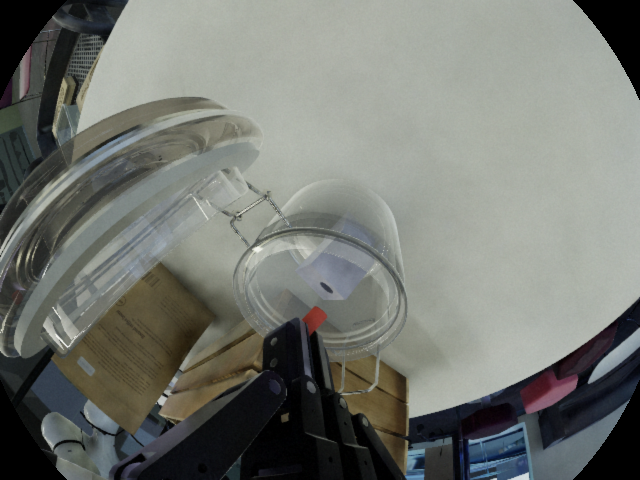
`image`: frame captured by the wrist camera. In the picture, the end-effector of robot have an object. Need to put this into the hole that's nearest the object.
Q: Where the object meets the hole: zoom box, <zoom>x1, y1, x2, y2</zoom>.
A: <zoom>280, 250, 380, 350</zoom>
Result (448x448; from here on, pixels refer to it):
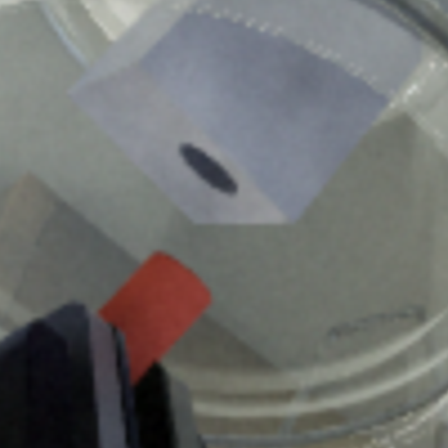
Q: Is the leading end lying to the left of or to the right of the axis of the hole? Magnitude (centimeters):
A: 0.65 cm right
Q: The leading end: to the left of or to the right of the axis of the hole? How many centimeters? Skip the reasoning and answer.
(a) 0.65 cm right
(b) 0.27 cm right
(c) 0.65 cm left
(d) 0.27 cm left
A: a
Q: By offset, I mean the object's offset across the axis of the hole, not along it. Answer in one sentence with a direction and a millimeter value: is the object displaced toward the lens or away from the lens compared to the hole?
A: It is displaced 10.2 mm toward the lens.
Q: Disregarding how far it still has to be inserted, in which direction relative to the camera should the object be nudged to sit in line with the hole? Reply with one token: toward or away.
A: away
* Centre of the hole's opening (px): (208, 169)
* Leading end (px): (184, 274)
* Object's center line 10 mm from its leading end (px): (131, 335)
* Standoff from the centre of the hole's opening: 1.55 cm
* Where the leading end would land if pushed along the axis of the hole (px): (262, 182)
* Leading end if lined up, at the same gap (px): (134, 254)
